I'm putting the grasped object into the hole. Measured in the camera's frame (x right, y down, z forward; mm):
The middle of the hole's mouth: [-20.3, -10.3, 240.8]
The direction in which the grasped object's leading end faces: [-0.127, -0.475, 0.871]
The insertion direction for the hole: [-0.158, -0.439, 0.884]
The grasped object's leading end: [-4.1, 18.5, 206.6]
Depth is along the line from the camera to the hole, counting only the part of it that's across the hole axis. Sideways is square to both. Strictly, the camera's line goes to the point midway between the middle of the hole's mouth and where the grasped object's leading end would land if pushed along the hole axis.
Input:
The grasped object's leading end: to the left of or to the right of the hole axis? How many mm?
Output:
7 mm right
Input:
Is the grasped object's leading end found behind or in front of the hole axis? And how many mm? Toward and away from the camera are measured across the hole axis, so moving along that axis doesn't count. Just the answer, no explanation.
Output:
12 mm behind
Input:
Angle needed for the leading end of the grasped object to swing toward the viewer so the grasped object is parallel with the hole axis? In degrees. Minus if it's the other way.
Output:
-2
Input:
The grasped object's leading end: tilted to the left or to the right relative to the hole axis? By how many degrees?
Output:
2 degrees right
